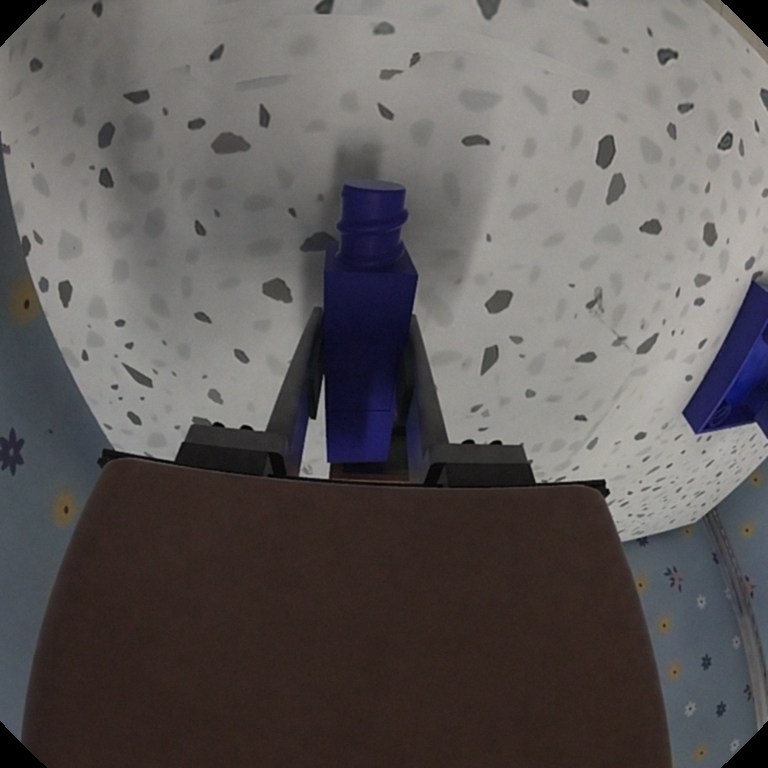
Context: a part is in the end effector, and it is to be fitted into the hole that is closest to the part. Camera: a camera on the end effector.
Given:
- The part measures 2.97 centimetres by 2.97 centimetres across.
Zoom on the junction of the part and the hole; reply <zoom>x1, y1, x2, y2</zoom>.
<zoom>220, 210, 510, 500</zoom>
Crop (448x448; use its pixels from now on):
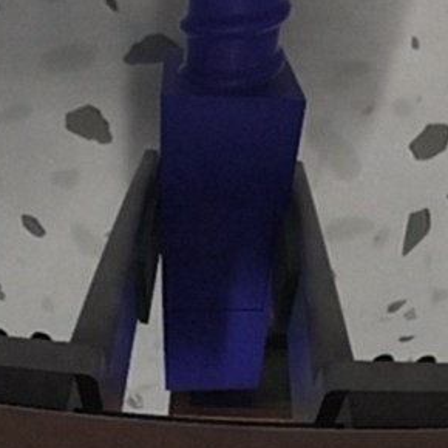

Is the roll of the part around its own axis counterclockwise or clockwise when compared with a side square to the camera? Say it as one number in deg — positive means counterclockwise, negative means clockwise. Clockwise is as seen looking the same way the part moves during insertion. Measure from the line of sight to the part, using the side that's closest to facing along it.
6

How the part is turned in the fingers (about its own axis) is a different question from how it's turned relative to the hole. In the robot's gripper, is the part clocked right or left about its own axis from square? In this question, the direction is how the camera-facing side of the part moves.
Right

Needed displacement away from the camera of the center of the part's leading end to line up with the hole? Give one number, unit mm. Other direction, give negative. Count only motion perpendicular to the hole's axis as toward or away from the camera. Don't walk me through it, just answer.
0.8

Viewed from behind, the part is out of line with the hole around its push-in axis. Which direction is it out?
Counterclockwise

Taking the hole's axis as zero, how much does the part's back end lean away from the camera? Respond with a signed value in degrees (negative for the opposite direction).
0
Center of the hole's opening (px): (250, 360)
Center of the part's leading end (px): (209, 354)
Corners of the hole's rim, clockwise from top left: (204, 322), (294, 326), (301, 401), (200, 397)
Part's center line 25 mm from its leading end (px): (212, 303)
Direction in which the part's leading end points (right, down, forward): [-0.10, 0.74, 0.67]
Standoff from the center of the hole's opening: 1.9 mm
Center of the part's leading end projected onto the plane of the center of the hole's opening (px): (208, 357)
